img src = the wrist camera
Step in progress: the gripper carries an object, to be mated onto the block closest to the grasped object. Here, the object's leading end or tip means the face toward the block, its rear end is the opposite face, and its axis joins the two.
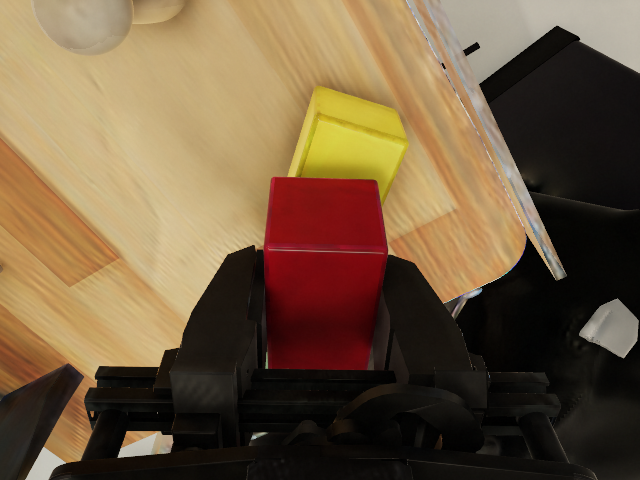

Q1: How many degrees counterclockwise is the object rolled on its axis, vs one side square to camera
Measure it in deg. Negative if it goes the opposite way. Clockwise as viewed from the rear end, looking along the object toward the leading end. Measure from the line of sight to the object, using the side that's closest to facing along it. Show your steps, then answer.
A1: Across its leading end, its midline runs from (272, 254) to (366, 257)
Square to the camera, that would run from (272, 256) to (367, 255)
So it's rolled about 3° clockwise
=> -3
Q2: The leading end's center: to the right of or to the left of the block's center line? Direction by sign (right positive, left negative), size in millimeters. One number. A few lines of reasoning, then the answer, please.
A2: Leading end at (319, 255), block at (331, 216)
Gap along the axis ≈ 7.2 mm
Pushed straight on, it lands at (319, 243)
Its miss has a component of 12.3 px left
Scale that way ≈ 3.13 px/mm
Offset = 12.3 / 3.13 = 3.9 mm
=> -3.9
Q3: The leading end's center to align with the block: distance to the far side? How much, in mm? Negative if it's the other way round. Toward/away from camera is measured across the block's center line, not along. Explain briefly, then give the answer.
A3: Leading end at (319, 255), block at (331, 216)
Gap along the axis ≈ 7.2 mm
Pushed straight on, it lands at (319, 243)
Its miss has a component of 26.6 px to the far side
Scale that way ≈ 2.67 px/mm
Offset = 26.6 / 2.67 = 10.0 mm
=> -10.0
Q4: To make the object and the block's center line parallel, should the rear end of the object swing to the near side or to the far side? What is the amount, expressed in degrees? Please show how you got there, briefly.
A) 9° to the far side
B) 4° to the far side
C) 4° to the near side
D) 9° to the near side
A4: If it were straight, the object would be seen about 34° from end-on
It's seen about 43° from end-on
Its rear end leans 43 - 34 = 9° to the far side, so its leading end points to the near side
=> D
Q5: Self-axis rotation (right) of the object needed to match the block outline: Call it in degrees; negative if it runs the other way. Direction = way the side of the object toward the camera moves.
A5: 15
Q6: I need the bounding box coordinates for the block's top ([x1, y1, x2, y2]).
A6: [262, 113, 411, 299]
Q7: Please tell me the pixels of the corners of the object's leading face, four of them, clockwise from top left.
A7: (270, 174), (378, 177), (358, 319), (273, 318)
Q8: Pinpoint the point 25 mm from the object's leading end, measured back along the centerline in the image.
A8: (320, 317)
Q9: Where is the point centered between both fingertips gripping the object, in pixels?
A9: (320, 284)
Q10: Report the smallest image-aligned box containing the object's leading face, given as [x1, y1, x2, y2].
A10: [270, 174, 378, 319]
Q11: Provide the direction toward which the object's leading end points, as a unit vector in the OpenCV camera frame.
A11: [-0.01, -0.66, 0.75]
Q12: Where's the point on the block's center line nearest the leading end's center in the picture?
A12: (331, 228)
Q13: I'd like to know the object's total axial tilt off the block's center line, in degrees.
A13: 9°
